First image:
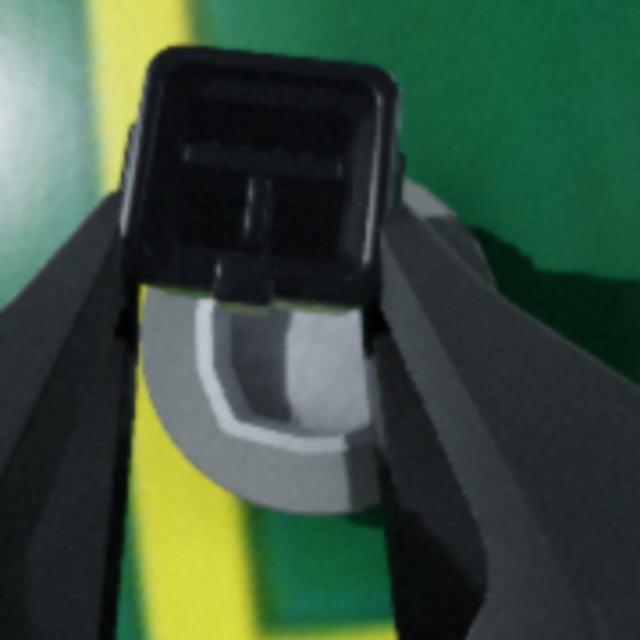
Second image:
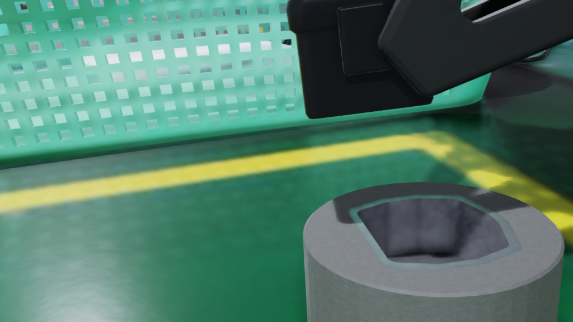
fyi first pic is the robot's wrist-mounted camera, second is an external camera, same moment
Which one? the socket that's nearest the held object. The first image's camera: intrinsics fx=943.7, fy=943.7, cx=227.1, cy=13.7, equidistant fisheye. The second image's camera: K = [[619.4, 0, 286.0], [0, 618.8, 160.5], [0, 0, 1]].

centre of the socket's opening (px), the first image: (316, 336)
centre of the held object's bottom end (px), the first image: (266, 211)
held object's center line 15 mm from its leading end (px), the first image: (263, 186)
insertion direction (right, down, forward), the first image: [0.20, 0.34, 0.92]
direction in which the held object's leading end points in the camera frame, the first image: [0.06, 0.40, 0.91]
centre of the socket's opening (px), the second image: (427, 227)
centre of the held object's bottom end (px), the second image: (363, 103)
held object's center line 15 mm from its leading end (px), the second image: (356, 35)
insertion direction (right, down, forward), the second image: [0.06, 0.94, 0.33]
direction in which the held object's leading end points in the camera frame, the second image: [0.13, 0.97, 0.21]
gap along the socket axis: 33.4 mm
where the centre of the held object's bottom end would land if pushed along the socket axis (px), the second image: (365, 240)
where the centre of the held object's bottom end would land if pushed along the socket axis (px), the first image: (297, 239)
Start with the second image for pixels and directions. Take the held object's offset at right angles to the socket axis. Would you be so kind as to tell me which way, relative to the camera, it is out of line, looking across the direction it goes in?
Toward the camera
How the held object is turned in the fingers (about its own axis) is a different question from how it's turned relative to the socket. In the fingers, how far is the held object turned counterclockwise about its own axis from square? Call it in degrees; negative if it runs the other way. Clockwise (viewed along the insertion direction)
-9
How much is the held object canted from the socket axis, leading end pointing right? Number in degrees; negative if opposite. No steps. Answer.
+5
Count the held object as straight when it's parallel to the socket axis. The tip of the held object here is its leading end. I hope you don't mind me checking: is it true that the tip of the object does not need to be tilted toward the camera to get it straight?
Yes
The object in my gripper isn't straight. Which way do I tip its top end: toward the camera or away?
Toward the camera.
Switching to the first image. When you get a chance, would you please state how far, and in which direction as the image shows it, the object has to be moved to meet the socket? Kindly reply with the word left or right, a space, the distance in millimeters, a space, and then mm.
right 3.0 mm
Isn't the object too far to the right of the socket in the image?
No
